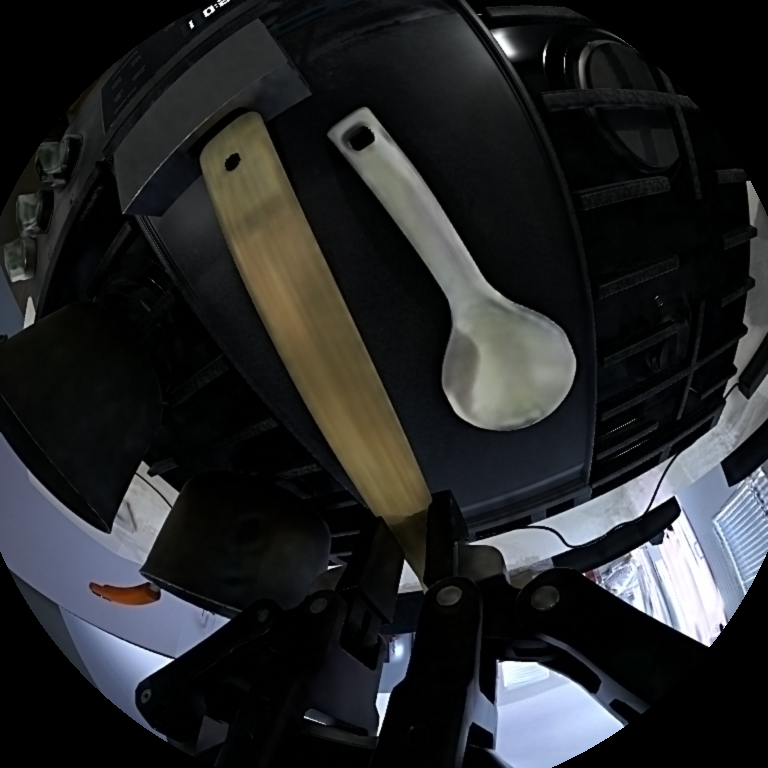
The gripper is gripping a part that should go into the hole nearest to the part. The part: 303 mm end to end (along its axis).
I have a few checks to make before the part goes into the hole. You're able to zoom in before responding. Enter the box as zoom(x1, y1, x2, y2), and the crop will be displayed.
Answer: zoom(90, 60, 450, 420)
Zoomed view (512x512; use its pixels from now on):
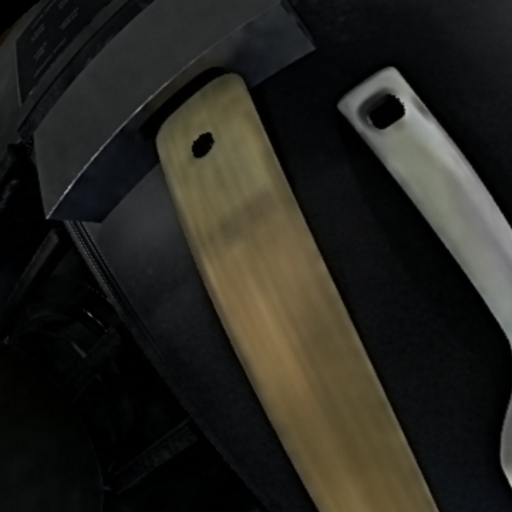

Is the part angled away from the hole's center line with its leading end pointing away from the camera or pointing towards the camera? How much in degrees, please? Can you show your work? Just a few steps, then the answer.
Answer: Leading end at (194, 104)
50 mm back along its center line: (257, 258)
If it were straight, that would be at (260, 264)
The difference has a component of 5.7 px towards the camera
At about 1.64 px/mm, that's 5.7 / 1.64 = 3.5 mm
Its rear end leans asin(3.5 / 50) = 4° that way, so its leading end points away from the camera
Answer: 4° away

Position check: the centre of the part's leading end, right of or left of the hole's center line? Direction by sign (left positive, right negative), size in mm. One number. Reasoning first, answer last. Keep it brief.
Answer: Leading end at (194, 104), hole at (178, 104)
Gap along the axis ≈ 2.4 mm
Pushed straight in, it lands at (191, 98)
Its miss has a component of 15.0 px right
Scale that way ≈ 4.22 px/mm
Offset = 15.0 / 4.22 = 3.6 mm
Answer: -3.6
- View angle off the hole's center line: 45°
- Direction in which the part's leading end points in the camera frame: [-0.43, -0.89, -0.18]
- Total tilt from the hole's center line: 4°
